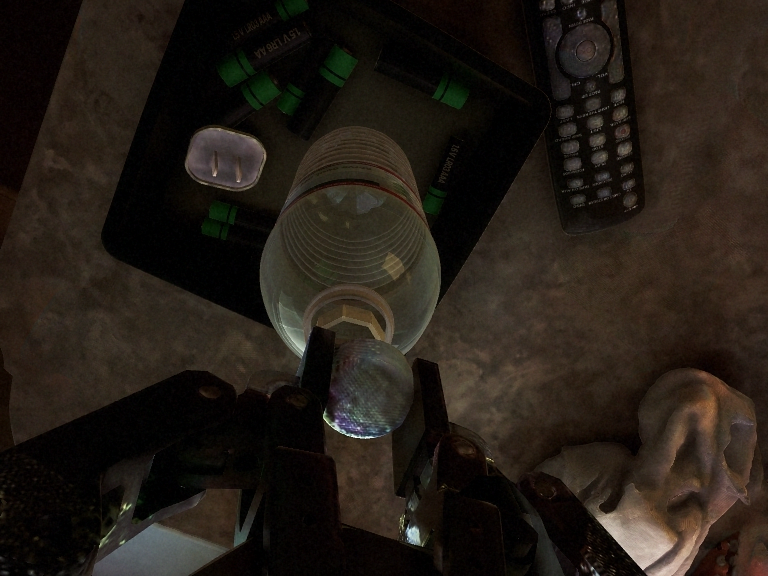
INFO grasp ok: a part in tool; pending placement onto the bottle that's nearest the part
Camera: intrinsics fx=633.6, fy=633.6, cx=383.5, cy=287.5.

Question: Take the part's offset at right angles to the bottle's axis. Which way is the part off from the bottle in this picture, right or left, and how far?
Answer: Right, 5.3 mm

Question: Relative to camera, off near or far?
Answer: Far
